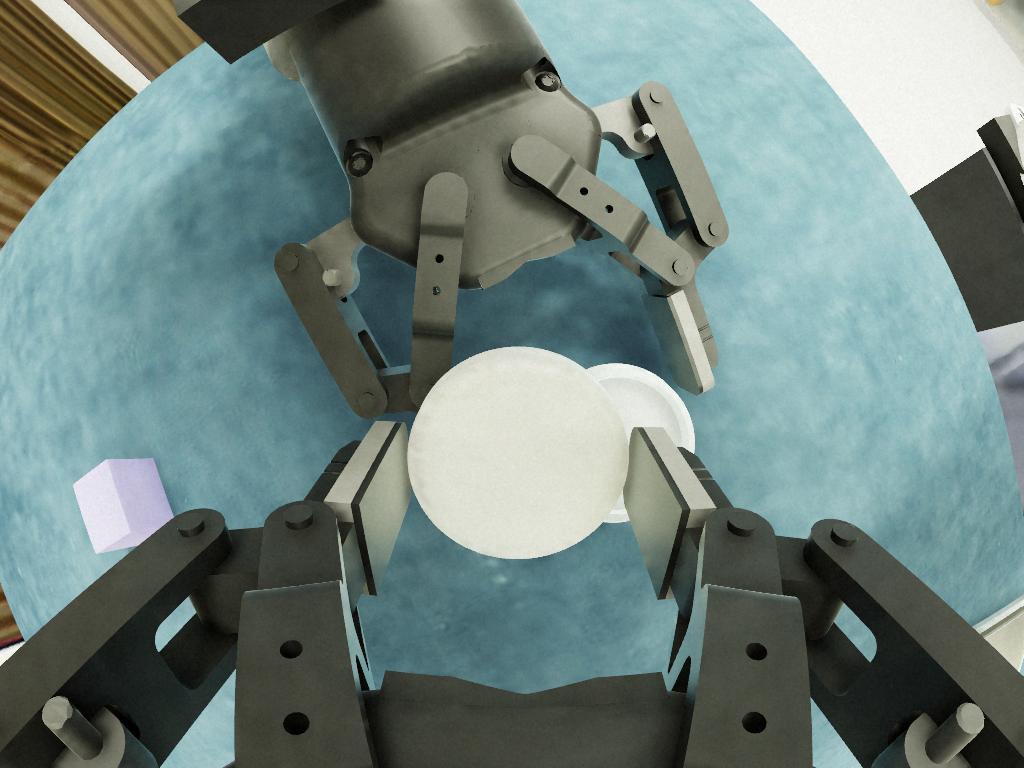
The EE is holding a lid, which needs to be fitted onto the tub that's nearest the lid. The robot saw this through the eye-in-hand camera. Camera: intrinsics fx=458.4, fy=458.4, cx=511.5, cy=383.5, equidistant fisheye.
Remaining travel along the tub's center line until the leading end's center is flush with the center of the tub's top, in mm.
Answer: Unclear when looking along the axis: about 0 to 12 mm. A side view would settle it.
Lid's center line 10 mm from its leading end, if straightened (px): (516, 453)

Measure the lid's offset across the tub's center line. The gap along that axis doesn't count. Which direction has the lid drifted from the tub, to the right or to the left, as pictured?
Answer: It has drifted to the left.

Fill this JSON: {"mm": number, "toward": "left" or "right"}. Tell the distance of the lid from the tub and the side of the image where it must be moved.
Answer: {"mm": 30, "toward": "right"}
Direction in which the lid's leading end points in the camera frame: [-0.01, -0.24, 0.97]

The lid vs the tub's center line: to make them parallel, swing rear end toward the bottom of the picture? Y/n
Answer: No
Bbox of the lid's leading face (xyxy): [413, 346, 621, 539]
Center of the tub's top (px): (623, 445)
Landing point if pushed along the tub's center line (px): (518, 449)
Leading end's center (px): (517, 451)
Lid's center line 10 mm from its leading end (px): (518, 466)

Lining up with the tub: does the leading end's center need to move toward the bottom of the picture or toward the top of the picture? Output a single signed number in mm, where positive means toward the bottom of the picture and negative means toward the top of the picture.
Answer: -1
